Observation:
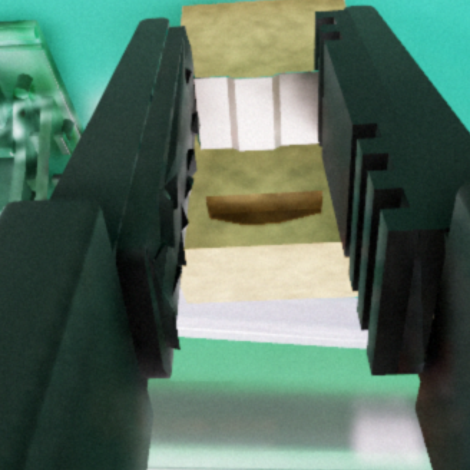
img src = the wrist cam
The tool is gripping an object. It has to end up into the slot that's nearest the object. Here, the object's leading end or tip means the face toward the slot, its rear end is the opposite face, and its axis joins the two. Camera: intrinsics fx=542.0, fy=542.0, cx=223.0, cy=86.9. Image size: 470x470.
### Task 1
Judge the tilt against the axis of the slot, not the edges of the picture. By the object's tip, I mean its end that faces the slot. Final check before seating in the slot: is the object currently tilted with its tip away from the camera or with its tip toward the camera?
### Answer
It is tilted with its tip 25° toward the camera.

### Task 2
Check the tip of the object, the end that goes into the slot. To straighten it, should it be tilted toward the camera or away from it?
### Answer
Away from it

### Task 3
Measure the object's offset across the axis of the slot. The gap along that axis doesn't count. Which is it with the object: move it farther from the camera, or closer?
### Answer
Move it farther from the camera, 1.7 mm.

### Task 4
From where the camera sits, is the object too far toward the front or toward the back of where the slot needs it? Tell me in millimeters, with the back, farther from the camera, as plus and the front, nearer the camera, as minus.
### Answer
-1.7 mm

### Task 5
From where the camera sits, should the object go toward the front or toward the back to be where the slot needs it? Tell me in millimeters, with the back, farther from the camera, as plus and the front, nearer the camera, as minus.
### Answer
+1.7 mm
